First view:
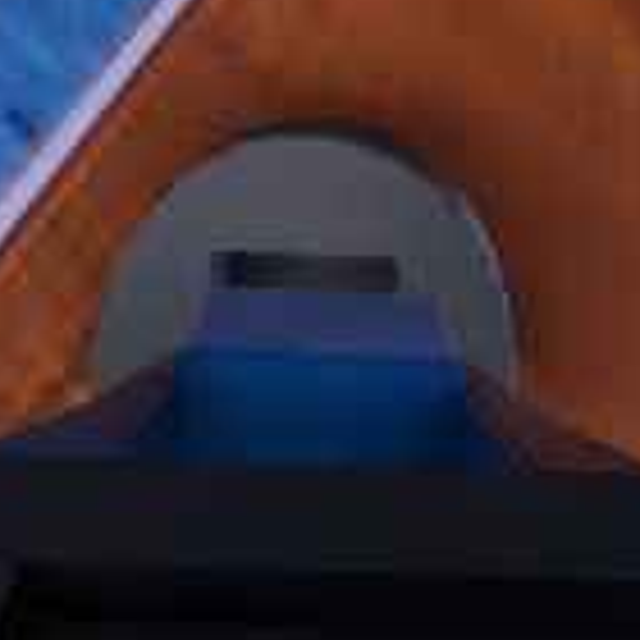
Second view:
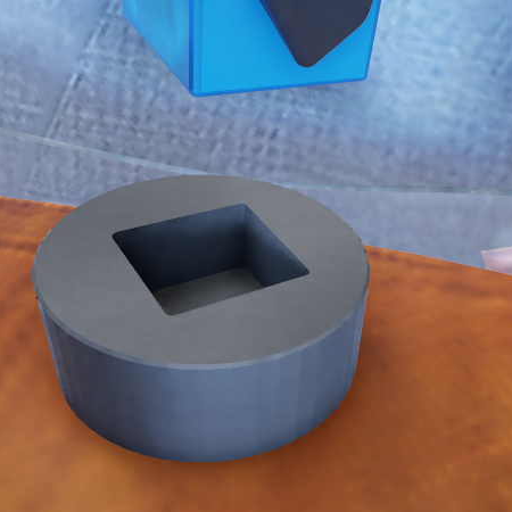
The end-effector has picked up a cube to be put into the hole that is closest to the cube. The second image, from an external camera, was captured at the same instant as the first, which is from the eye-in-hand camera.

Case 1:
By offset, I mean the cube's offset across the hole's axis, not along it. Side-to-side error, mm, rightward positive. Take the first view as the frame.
6.4 mm
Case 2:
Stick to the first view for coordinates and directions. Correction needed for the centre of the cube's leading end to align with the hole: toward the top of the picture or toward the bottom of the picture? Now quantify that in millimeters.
4.4 mm down
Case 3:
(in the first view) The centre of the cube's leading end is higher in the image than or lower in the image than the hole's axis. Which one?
Higher
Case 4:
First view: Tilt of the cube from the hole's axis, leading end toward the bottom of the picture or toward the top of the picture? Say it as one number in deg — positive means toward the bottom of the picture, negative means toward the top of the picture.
1
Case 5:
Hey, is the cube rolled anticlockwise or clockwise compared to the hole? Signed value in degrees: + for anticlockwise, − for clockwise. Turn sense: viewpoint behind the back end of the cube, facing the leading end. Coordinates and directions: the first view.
-2
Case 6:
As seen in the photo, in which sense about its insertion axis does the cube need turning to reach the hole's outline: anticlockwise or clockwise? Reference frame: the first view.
anticlockwise
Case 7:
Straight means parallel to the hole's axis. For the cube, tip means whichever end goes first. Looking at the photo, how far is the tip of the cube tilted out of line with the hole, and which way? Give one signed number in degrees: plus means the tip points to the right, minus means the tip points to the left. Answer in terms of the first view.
-4°
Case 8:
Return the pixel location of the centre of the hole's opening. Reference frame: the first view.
(300,362)
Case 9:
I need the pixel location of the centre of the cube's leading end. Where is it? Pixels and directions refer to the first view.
(318,426)
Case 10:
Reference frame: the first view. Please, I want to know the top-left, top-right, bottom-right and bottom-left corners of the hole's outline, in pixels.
(209,250), (397,257), (397,481), (201,471)
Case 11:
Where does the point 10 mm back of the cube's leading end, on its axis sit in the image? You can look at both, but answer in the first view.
(317,455)
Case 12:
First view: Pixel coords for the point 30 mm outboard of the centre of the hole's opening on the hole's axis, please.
(277,430)
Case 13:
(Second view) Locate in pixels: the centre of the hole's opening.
(210,253)
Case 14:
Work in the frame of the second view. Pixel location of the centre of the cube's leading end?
(244,48)
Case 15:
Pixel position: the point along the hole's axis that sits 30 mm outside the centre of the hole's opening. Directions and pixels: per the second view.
(204,111)
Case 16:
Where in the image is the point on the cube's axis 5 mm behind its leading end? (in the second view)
(246,16)
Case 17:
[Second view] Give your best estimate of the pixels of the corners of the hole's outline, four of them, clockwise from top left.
(109,233), (244,202), (312,273), (167,317)
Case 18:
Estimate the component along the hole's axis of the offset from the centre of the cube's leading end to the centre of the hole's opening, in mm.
42.4
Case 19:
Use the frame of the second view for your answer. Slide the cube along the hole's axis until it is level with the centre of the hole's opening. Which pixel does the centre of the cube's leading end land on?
(244,264)
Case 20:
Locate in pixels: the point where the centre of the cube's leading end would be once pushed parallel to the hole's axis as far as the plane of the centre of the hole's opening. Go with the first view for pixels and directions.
(342,331)
